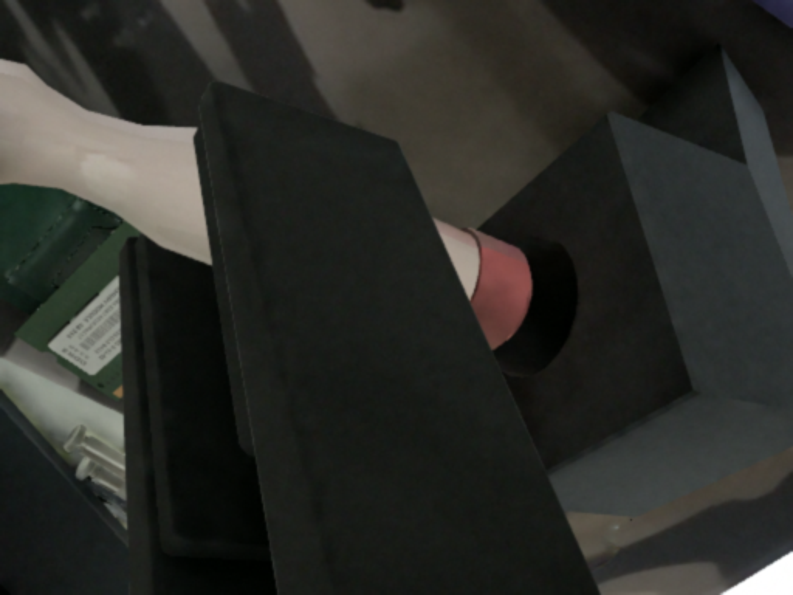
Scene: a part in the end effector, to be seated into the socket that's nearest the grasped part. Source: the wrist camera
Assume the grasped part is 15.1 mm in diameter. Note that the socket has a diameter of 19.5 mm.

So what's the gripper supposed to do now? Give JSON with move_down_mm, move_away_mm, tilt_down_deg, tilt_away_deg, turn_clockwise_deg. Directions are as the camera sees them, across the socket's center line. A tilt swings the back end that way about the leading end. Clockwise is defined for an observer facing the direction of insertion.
{"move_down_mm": -0.2, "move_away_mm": -0.2, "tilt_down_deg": 6, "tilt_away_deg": -5, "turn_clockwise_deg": 0}
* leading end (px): (503, 301)
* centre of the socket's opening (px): (526, 305)
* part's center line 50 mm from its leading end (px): (141, 173)
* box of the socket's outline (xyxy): [481, 234, 578, 377]
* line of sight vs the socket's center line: 50°
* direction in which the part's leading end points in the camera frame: [0.85, 0.28, 0.45]
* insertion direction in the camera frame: [0.83, 0.18, 0.53]
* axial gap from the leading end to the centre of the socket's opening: 3.8 mm
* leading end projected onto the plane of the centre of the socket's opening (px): (525, 306)
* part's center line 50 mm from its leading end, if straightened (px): (139, 217)
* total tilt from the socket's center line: 7°
